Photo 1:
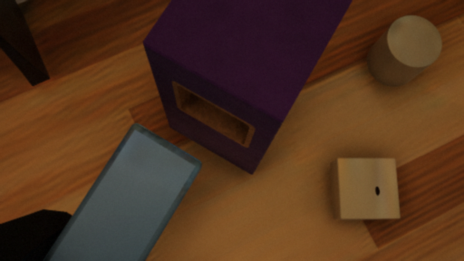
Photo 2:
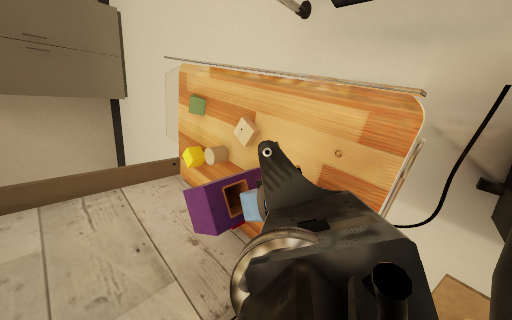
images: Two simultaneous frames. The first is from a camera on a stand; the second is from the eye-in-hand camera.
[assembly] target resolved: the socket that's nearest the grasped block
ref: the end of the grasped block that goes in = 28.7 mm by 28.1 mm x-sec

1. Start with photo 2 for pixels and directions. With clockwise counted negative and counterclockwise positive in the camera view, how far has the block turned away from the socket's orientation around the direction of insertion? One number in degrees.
-6°

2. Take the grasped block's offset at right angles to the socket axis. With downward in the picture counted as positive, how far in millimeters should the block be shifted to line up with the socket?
-7.5 mm

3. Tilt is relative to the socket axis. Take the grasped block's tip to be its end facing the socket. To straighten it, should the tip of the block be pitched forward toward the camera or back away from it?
The tip should be pitched back away from the camera.
